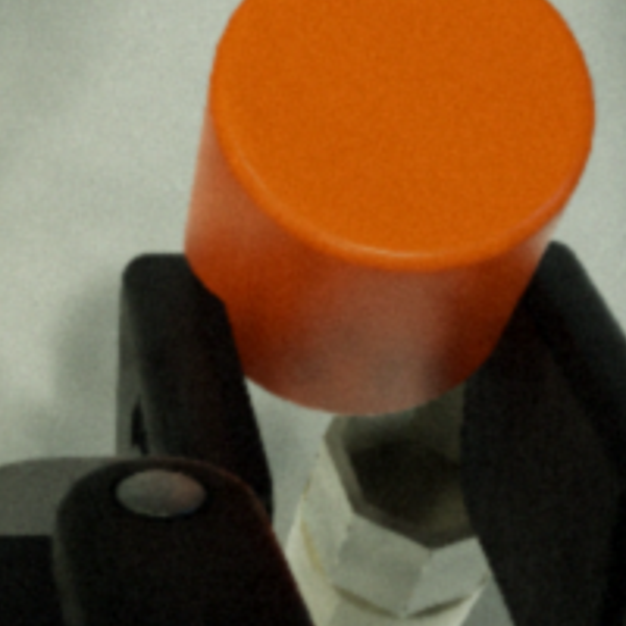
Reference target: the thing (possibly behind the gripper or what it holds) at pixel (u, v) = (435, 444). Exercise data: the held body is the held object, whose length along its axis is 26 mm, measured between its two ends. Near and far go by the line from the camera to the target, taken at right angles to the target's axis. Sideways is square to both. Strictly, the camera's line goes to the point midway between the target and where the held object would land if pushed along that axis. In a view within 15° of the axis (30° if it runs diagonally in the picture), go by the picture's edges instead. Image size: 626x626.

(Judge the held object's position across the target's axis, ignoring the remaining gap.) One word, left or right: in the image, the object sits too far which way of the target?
left
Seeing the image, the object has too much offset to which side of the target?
The left
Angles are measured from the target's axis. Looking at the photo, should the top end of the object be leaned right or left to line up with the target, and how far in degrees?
Left, 2°
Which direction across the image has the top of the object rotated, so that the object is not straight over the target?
Right
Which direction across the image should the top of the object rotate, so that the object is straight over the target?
Left
